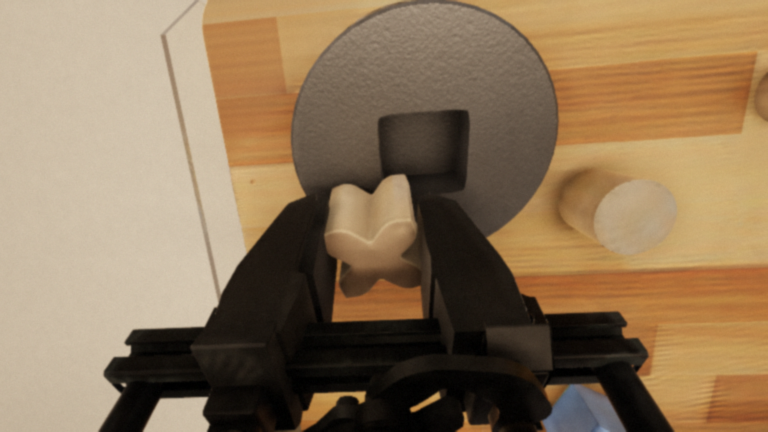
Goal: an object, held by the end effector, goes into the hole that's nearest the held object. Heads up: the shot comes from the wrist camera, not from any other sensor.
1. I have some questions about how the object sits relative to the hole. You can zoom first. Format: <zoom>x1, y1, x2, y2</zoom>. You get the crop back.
<zoom>260, 50, 570, 360</zoom>
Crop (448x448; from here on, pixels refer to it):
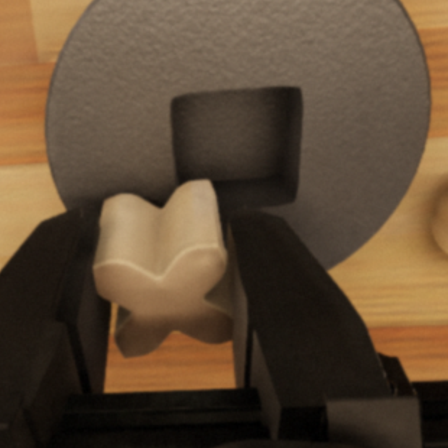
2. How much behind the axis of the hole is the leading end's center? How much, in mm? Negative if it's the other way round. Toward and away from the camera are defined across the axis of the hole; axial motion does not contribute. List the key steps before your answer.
Leading end at [167, 232], hole at [236, 153]
Gap along the axis ≈ 2.1 mm
Pushed straight in, it lands at [168, 227]
Its miss has a component of 64.7 px away from the viewer
Scale that way ≈ 3.95 px/mm
Offset = 64.7 / 3.95 = 16.4 mm
=> +16.4
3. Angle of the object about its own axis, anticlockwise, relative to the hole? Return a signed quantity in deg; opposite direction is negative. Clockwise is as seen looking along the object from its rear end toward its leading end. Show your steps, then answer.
Across its leading end, its midline runs from [115, 241] to [221, 222]
Matched to the hole, that would run from [114, 235] to [222, 228]
So it's rolled about 8° anticlockwise
=> +8
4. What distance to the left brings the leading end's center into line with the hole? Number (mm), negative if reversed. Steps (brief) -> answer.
Leading end at [167, 232], hole at [236, 153]
Gap along the axis ≈ 2.1 mm
Pushed straight in, it lands at [168, 227]
Its miss has a component of 77.0 px to the left
Scale that way ≈ 4.43 px/mm
Offset = 77.0 / 4.43 = 17.4 mm
=> -17.4
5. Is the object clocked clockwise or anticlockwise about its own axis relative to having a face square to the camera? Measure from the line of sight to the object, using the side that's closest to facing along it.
anticlockwise
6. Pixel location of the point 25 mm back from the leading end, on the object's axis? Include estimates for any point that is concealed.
[167, 304]
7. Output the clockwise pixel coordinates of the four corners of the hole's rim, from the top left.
[167, 94], [305, 83], [297, 205], [177, 213]
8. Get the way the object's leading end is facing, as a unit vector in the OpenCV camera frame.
[-0.01, -0.56, 0.83]
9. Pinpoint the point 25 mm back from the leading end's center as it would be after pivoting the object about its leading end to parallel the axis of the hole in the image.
[167, 301]
